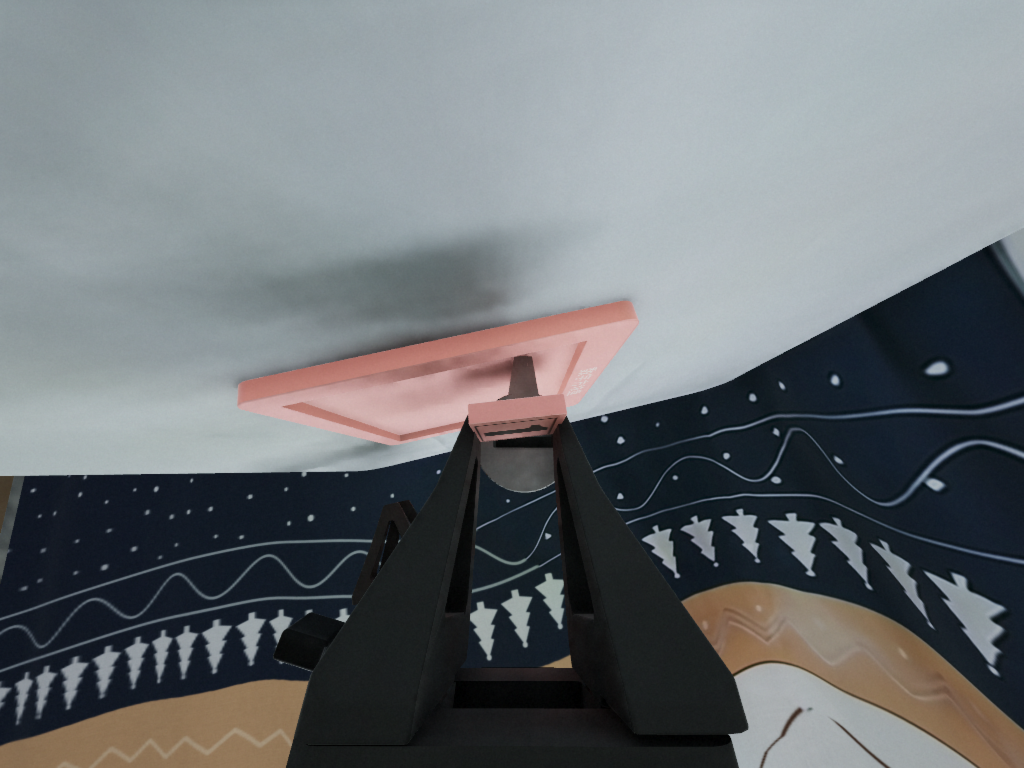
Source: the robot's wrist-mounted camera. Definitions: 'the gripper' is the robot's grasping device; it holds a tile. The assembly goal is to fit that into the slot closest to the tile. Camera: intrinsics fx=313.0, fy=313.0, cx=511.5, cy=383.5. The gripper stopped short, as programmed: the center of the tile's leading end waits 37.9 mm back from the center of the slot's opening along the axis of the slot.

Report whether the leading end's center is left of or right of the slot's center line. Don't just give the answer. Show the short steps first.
Leading end at (516, 429), slot at (523, 439)
Gap along the axis ≈ 37.9 mm
Pushed straight in, it lands at (517, 440)
Its miss has a component of 5.9 px left
Scale that way ≈ 1.97 px/mm
Offset = 5.9 / 1.97 = 3.0 mm
Answer: Left
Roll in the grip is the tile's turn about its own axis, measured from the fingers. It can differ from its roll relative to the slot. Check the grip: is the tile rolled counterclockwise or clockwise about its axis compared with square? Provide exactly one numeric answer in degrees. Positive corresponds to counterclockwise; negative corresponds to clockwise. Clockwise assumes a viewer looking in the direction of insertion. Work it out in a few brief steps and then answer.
Across its leading end, its midline runs from (478, 433) to (554, 425)
Square in the fingers, that would run from (478, 429) to (555, 429)
So it's rolled about 6° counterclockwise
Answer: 6
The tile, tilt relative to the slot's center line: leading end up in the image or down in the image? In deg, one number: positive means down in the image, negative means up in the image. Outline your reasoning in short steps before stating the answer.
Leading end at (516, 429)
30 mm back along its center line: (517, 408)
If it were straight, that would be at (515, 415)
The difference has a component of 6.4 px up in the image
At about 3.25 px/mm, that's 6.4 / 3.25 = 2.0 mm
Its tail end leans asin(2.0 / 30) = 4° that way, so its leading end points down in the image
Answer: 4
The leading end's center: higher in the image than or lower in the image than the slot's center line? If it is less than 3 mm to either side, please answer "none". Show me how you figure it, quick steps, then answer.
Leading end at (516, 429), slot at (523, 439)
Gap along the axis ≈ 37.9 mm
Pushed straight in, it lands at (517, 440)
Its miss has a component of 0.6 px down in the image
Scale that way ≈ 1.98 px/mm
Offset = 0.6 / 1.98 = 0.3 mm
Answer: none
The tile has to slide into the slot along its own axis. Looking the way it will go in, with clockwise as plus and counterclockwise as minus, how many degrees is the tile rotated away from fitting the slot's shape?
-6°
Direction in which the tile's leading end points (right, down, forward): [0.01, 0.35, 0.94]
